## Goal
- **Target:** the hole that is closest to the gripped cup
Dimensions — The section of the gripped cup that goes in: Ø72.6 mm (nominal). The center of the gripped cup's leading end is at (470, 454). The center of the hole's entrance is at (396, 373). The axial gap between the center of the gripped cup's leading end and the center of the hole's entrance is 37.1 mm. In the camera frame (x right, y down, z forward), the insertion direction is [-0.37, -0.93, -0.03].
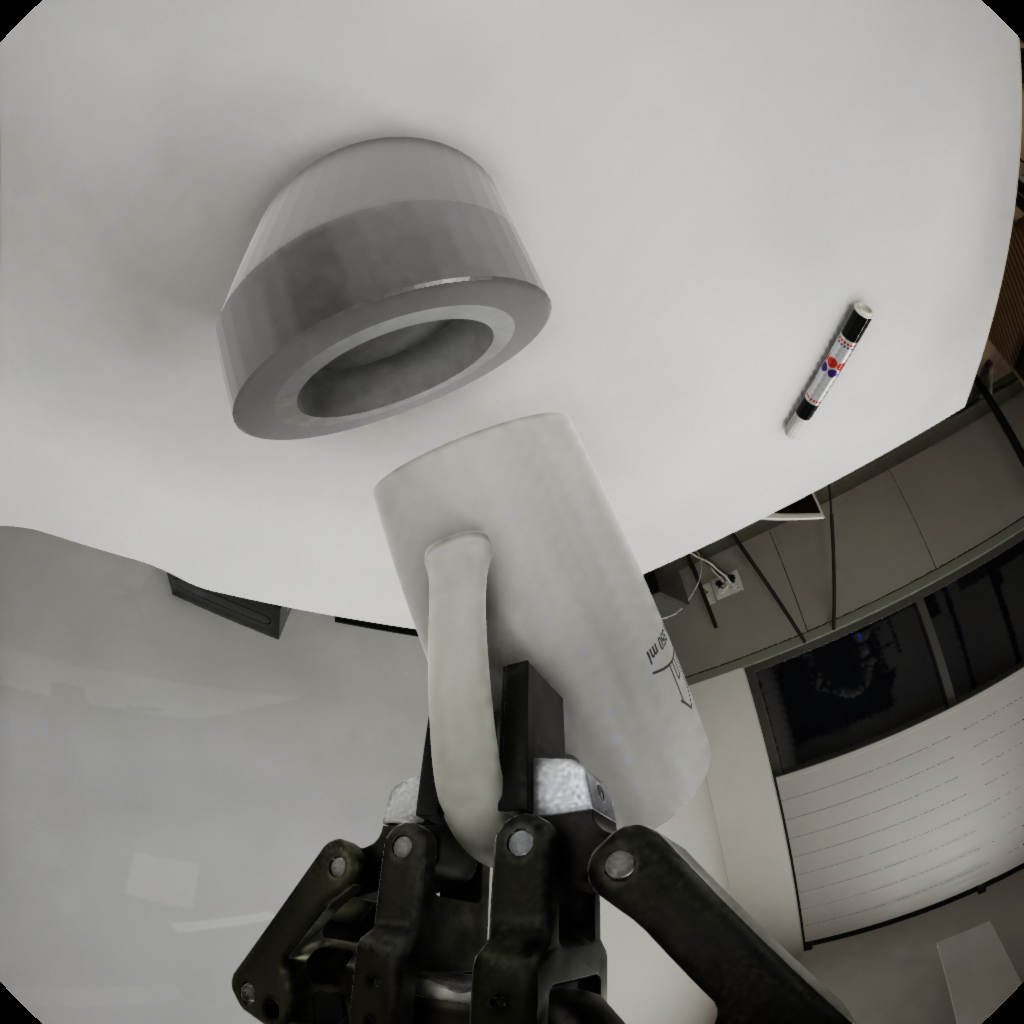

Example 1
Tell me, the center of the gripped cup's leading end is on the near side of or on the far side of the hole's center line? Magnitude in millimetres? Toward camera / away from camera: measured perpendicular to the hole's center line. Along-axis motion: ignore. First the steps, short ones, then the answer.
Leading end at (470, 454), hole at (396, 373)
Gap along the axis ≈ 37.1 mm
Pushed straight in, it lands at (432, 355)
Its miss has a component of 3.4 px to the near side
Scale that way ≈ 0.92 px/mm
Offset = 3.4 / 0.92 = 3.7 mm
Answer: 3.7 mm to the near side
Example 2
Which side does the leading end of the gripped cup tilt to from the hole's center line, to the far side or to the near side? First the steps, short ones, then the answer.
Leading end at (470, 454)
50 mm back along its center line: (525, 593)
If it were straight, that would be at (525, 592)
The difference has a component of 1.1 px to the near side
At about 0.6 px/mm, that's 1.1 / 0.6 = 1.8 mm
Its rear end leans asin(1.8 / 50) = 2° that way, so its leading end points to the far side
Answer: Far side
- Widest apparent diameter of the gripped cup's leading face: 211 px
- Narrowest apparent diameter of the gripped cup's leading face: 33 px
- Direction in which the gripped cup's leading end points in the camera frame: [-0.37, -0.93, 0.01]
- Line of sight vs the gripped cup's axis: 81°
